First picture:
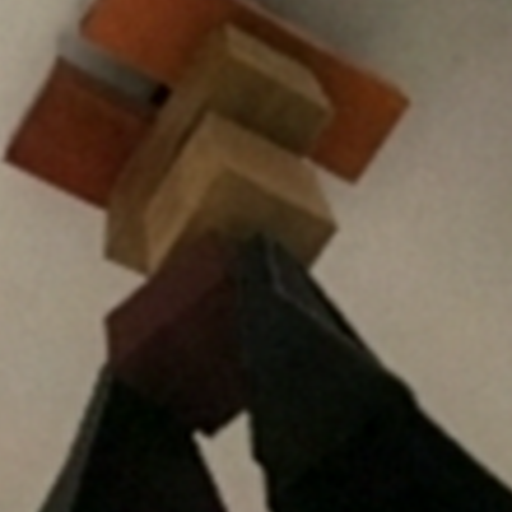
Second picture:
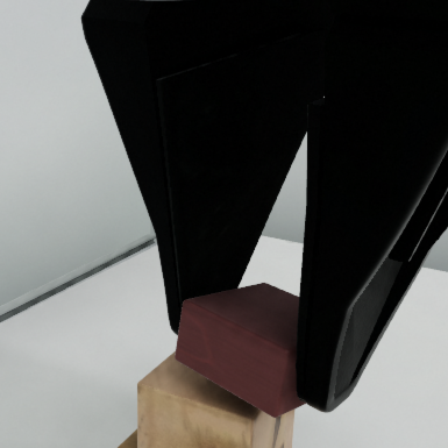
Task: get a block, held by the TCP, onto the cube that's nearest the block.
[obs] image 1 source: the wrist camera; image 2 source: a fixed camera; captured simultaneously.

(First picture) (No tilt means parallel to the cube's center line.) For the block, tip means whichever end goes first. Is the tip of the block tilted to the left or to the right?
The tip is tilted to the left.
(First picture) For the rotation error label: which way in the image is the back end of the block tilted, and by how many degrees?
Right, 2°
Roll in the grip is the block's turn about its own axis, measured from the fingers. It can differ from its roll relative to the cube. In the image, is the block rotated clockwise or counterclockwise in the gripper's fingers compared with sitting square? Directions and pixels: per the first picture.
clockwise
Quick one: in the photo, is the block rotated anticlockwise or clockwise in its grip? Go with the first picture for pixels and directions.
It's rotated clockwise in its grip.
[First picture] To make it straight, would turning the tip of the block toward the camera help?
No
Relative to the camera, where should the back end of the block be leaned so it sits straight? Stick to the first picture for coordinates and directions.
Toward the camera
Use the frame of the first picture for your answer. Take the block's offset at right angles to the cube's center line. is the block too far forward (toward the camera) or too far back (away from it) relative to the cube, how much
too far back, 7.1 mm
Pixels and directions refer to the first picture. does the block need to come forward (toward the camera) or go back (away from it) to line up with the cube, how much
forward, 7.1 mm
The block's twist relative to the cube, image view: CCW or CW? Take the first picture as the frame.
CW
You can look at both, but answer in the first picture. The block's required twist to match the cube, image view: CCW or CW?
CCW
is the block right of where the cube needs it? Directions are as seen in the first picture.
no
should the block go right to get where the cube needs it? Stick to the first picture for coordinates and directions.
yes
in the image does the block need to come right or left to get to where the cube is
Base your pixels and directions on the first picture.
right
